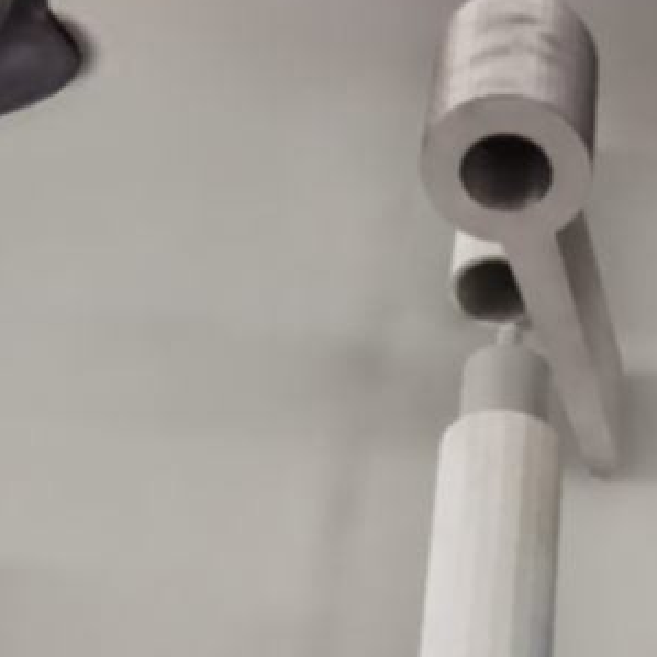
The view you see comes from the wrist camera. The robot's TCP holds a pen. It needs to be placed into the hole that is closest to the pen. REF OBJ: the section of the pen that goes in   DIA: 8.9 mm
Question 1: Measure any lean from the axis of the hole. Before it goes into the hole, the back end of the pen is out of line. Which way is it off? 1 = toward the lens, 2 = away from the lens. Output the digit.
2

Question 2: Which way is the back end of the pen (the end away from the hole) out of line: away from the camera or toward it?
Away from the camera

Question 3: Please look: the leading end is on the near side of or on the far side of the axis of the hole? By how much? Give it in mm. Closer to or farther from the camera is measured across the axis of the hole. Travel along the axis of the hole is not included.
2.0 mm to the far side

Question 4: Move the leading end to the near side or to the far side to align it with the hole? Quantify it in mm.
2.0 mm to the near side
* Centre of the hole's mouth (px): (506, 173)
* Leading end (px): (511, 327)
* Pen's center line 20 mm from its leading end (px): (499, 481)
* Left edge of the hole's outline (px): (459, 169)
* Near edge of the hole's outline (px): (509, 133)
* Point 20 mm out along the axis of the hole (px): (495, 287)
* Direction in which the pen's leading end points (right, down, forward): [0.06, -0.85, 0.52]
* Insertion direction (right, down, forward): [0.06, -0.76, 0.65]
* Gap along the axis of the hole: 23.6 mm
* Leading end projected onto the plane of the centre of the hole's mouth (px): (522, 190)
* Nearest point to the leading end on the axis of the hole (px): (493, 309)
